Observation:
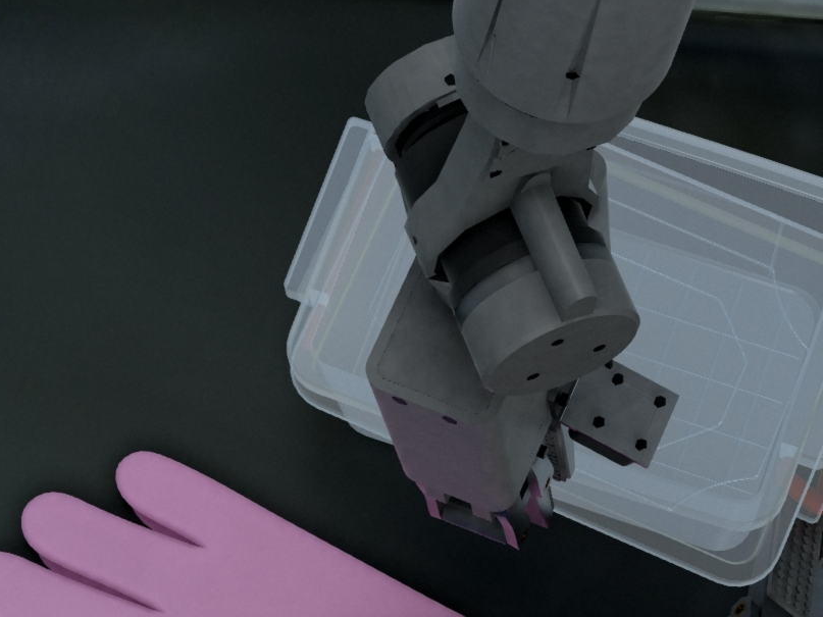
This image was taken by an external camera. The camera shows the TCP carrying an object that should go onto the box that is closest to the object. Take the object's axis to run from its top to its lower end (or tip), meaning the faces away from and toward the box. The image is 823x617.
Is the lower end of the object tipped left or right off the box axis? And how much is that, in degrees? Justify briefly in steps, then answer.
Lower end at (588, 330)
10 mm back along its center line: (591, 322)
If it were straight, that would be at (588, 321)
The difference has a component of 2.8 px right
At about 2.76 px/mm, that's 2.8 / 2.76 = 1.0 mm
Its top leans asin(1.0 / 10) = 6° that way, so its lower end points left
Final answer: 6 deg left

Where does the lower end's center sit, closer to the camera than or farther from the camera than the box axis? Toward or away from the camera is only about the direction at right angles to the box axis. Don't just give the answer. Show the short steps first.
Lower end at (588, 330), box at (581, 284)
Gap along the axis ≈ 14.0 mm
Pushed straight on, it lands at (588, 343)
Its miss has a component of 59.1 px closer to the camera
Scale that way ≈ 2.55 px/mm
Offset = 59.1 / 2.55 = 23.2 mm
Final answer: Closer

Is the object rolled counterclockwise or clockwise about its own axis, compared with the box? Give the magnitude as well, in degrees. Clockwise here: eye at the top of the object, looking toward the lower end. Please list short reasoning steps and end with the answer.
Across its lower end, its midline runs from (372, 237) to (808, 425)
Matched to the box, that would run from (366, 250) to (813, 412)
So it's rolled about 3° clockwise
Final answer: 3 deg clockwise

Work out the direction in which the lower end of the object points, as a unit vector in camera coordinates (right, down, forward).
[-0.03, 0.32, 0.95]

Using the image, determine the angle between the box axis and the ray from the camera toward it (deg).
20

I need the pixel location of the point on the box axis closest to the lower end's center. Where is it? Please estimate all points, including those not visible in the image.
(580, 271)
